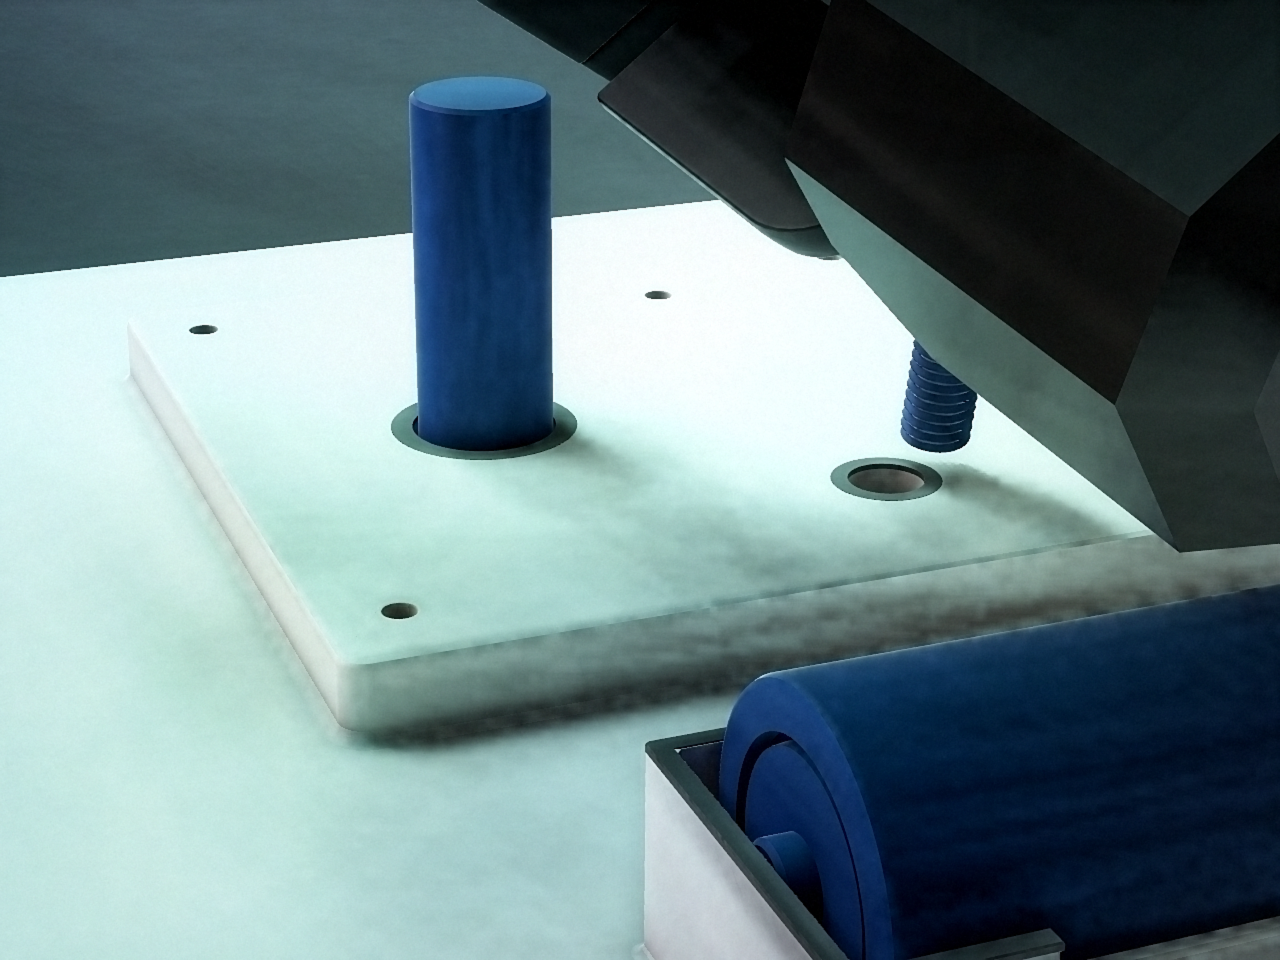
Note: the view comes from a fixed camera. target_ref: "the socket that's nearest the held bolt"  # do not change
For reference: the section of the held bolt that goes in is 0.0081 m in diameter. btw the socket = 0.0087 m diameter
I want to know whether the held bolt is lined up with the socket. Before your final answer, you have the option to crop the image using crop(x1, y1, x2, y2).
crop(810, 310, 1110, 610)
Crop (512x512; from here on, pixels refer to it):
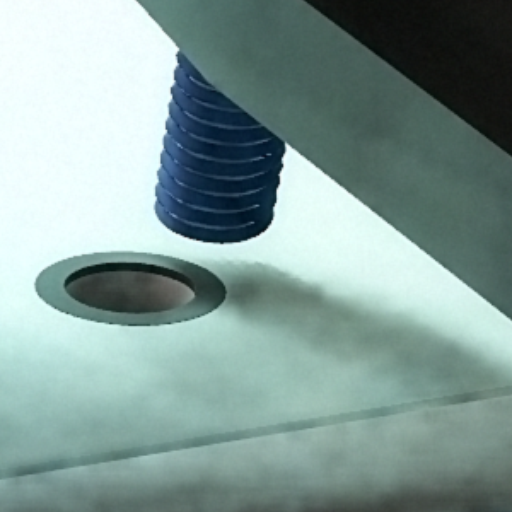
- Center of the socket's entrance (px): (130, 287)
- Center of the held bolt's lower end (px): (212, 212)
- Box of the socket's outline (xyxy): [65, 262, 195, 313]
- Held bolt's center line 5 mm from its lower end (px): (223, 148)
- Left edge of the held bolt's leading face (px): (151, 204)
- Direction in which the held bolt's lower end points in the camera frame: [-0.08, 0.83, 0.55]
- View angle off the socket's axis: 67 degrees
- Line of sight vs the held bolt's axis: 59 degrees
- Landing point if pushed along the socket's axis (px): (209, 271)
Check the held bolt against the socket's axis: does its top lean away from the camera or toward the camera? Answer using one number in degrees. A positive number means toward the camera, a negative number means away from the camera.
+10
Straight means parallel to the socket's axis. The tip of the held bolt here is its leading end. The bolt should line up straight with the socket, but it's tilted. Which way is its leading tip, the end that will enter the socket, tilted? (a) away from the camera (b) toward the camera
a
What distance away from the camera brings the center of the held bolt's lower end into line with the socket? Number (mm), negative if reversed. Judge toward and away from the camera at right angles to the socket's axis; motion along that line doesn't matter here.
-3.6
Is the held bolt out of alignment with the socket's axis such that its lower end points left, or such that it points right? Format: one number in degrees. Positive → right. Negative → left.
-6
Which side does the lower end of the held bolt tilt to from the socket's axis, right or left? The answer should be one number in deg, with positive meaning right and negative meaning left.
-6
